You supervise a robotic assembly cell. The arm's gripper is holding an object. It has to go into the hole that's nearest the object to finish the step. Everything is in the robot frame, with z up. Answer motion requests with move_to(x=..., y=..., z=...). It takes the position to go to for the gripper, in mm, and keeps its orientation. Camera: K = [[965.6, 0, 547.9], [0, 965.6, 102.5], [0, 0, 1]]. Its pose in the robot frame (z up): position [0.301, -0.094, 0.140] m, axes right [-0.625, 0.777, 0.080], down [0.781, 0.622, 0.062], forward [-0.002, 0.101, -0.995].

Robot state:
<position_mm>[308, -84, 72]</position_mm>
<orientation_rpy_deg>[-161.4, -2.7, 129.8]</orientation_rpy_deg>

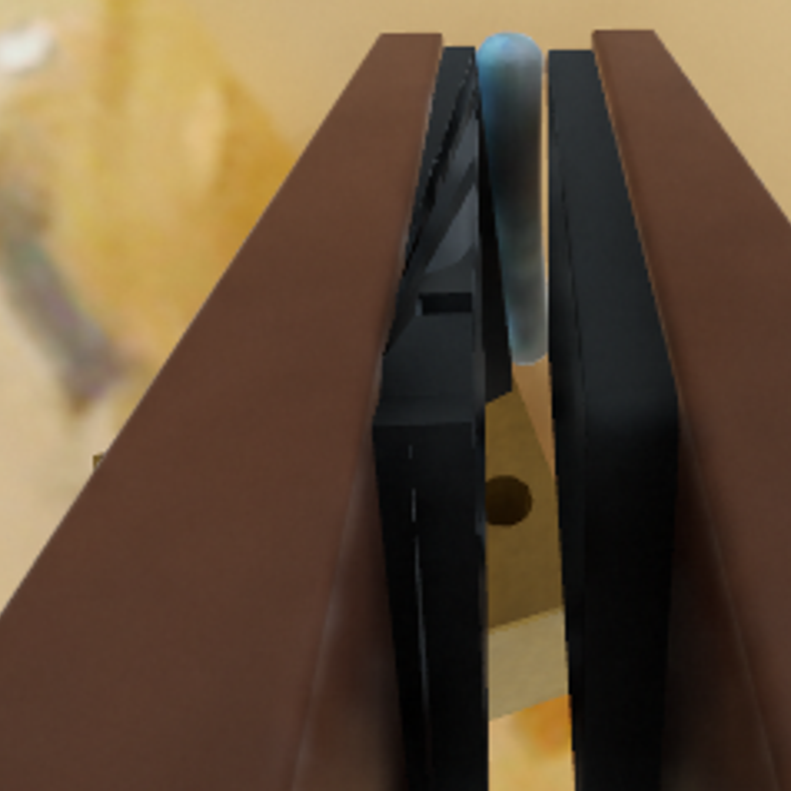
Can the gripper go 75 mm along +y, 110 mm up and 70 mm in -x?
move_to(x=238, y=-9, z=182)
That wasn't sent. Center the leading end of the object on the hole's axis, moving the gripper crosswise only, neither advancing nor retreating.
move_to(x=307, y=-84, z=71)
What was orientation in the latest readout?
[-161.4, -2.7, 129.8]
